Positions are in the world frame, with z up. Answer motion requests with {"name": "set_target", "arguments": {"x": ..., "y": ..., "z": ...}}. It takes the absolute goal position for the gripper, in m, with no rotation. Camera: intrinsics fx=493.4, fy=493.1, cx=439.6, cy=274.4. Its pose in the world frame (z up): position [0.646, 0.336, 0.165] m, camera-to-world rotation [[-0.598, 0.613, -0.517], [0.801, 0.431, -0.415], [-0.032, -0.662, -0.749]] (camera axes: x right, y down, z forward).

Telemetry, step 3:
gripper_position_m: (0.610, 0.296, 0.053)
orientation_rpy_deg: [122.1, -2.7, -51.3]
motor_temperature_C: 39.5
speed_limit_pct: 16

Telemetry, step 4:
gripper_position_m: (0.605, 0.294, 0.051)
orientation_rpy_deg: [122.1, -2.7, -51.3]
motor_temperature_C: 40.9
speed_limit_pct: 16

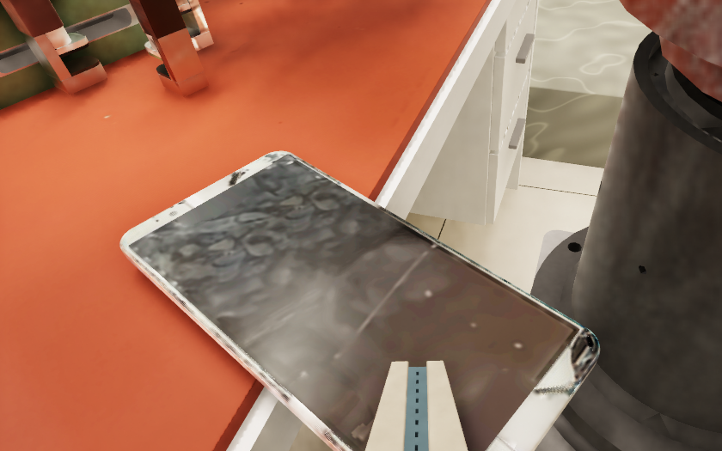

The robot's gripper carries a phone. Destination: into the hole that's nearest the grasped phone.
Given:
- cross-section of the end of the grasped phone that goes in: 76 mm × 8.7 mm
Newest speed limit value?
16%
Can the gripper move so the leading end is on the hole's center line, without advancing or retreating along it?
{"name": "set_target", "arguments": {"x": 0.573, "y": 0.294, "z": 0.063}}
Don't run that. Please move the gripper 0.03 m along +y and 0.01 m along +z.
{"name": "set_target", "arguments": {"x": 0.605, "y": 0.324, "z": 0.061}}
